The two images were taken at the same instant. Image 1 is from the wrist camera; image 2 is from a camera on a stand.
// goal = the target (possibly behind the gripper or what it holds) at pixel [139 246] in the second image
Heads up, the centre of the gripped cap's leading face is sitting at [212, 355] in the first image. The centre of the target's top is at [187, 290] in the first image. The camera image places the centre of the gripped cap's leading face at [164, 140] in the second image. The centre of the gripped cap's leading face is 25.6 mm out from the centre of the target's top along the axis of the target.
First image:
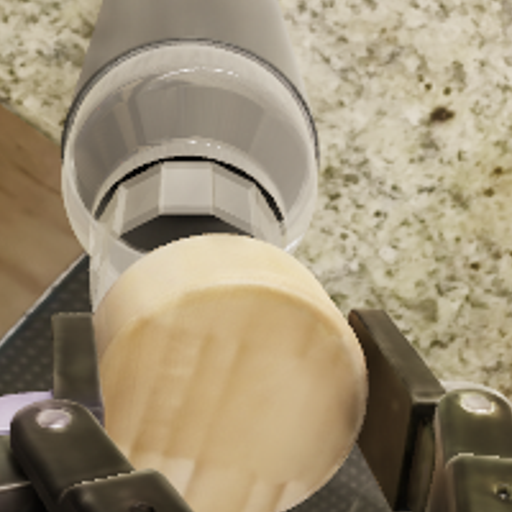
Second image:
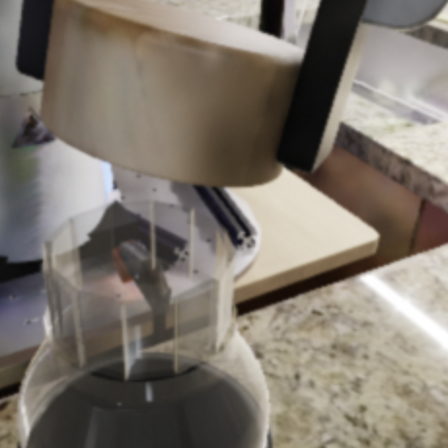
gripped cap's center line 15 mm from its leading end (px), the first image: [225, 391]
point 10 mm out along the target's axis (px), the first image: [186, 317]
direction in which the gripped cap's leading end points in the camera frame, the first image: [0.02, -0.41, 0.91]
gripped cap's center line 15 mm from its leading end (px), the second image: [180, 65]
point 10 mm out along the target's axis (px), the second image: [138, 207]
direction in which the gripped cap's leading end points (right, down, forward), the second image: [-0.24, 0.86, 0.44]
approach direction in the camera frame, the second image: [-0.03, 0.81, 0.58]
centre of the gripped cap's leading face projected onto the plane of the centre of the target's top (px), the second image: [165, 246]
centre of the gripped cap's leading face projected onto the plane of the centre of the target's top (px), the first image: [211, 282]
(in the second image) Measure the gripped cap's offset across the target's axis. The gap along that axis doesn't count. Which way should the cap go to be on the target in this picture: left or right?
left
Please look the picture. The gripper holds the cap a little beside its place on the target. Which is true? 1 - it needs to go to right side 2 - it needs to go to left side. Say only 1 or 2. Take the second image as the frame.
2
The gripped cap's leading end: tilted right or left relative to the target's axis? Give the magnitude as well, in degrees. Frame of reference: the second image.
13° left
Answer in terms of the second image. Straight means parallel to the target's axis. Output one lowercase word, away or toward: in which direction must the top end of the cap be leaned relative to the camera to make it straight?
toward
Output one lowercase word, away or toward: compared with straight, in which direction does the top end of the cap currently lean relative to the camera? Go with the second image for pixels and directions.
away
